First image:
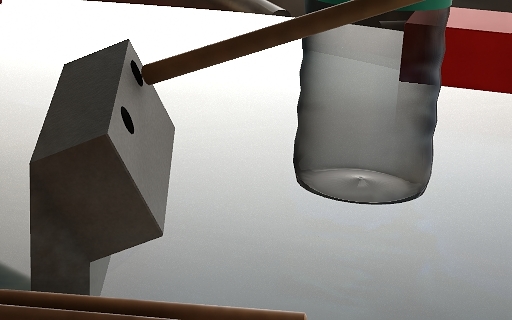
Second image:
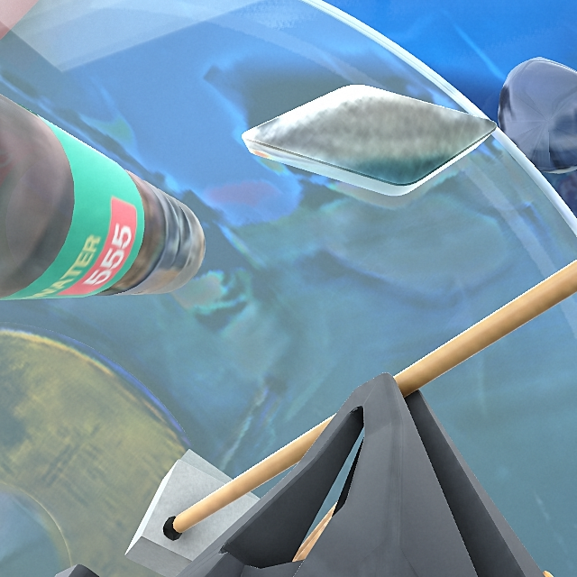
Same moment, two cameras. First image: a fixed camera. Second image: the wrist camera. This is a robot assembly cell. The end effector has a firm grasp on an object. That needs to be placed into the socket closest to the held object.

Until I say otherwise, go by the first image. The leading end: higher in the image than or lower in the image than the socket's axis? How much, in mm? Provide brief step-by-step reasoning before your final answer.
Leading end at (144, 75), socket at (136, 73)
Gap along the axis ≈ 2.5 mm
Pushed straight in, it lands at (138, 78)
Its miss has a component of 5.0 px toward the bottom of the picture
Scale that way ≈ 2.89 px/mm
Offset = 5.0 / 2.89 = 1.7 mm
Final answer: 1.7 mm lower
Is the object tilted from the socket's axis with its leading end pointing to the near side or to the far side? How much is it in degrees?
9 deg to the far side
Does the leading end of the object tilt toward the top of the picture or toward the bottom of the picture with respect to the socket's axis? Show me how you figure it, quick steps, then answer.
Leading end at (144, 75)
50 mm back along its center line: (277, 34)
If it were straight, that would be at (277, 23)
The difference has a component of 10.1 px toward the bottom of the picture
At about 2.99 px/mm, that's 10.1 / 2.99 = 3.4 mm
Its back end leans asin(3.4 / 50) = 4° that way, so its leading end points toward the top of the picture
Final answer: up
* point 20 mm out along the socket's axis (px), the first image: (189, 52)
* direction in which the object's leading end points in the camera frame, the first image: [-0.92, 0.25, 0.32]
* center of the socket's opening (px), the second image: (173, 528)
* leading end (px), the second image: (179, 524)
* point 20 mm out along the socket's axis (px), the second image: (189, 510)
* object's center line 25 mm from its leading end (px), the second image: (208, 506)
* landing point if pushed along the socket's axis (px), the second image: (177, 526)
